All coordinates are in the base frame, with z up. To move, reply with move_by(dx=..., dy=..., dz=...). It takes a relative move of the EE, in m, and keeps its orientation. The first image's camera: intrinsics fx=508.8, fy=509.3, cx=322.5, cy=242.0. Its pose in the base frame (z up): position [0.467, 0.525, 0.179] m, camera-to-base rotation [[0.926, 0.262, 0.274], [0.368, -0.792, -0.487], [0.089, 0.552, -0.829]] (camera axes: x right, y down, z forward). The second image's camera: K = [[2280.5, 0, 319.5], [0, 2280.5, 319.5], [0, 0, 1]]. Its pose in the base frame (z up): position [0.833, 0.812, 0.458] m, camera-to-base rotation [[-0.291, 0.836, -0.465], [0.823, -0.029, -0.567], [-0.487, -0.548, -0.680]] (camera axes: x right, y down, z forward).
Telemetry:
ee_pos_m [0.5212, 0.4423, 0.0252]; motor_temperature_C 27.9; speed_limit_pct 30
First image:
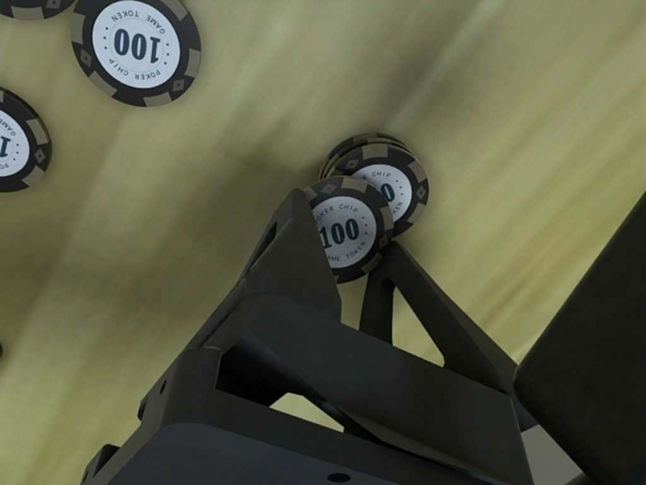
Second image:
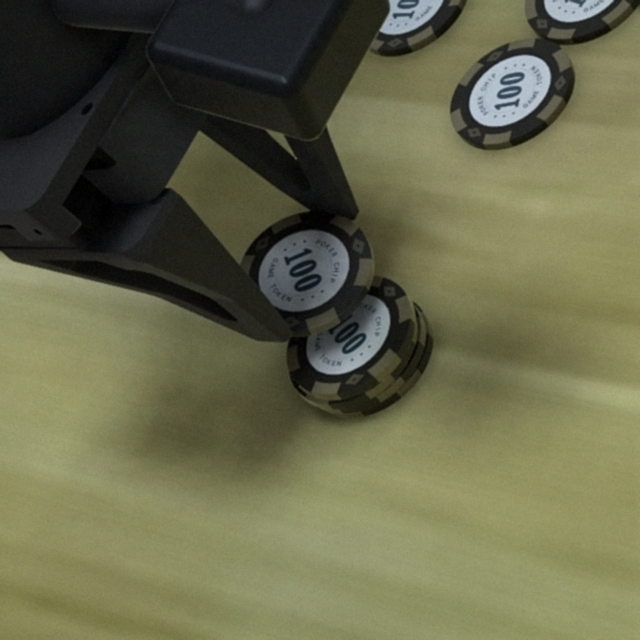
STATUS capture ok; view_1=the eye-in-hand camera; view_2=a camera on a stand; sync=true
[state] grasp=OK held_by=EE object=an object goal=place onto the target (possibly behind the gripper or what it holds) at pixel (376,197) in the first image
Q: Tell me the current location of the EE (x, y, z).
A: [0.5212, 0.4423, 0.0252]

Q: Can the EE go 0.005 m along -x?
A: move_by(dx=-0.0050, dy=0.0000, dz=0.0000)

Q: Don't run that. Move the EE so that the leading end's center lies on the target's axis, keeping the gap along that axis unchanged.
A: move_by(dx=0.0124, dy=0.0115, dz=0.0000)

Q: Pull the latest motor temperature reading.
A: 27.9 C
